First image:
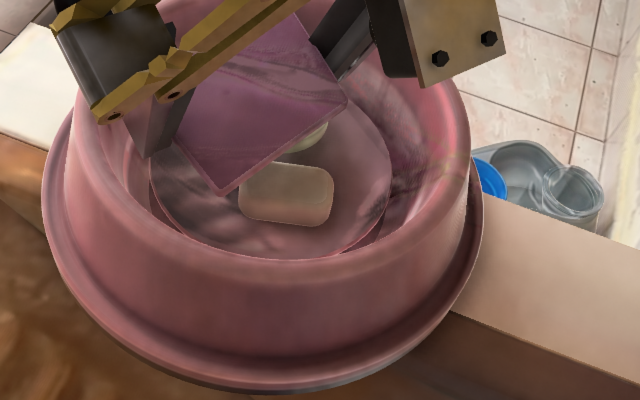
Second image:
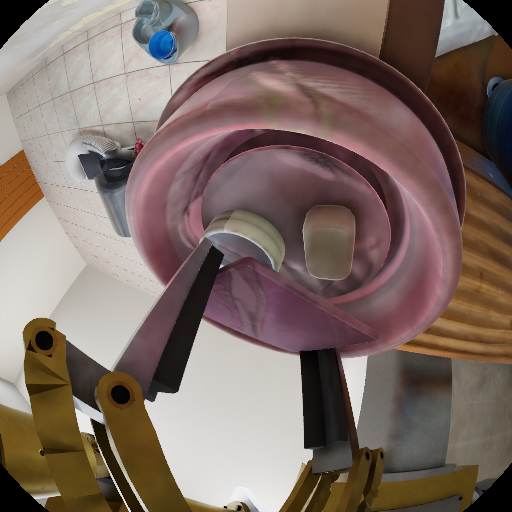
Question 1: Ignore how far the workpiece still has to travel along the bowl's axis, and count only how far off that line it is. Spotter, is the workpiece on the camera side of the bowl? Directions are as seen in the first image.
No

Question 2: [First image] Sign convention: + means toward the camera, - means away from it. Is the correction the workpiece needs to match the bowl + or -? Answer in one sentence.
The correction is +.

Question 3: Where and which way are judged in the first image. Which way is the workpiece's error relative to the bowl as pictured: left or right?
Left
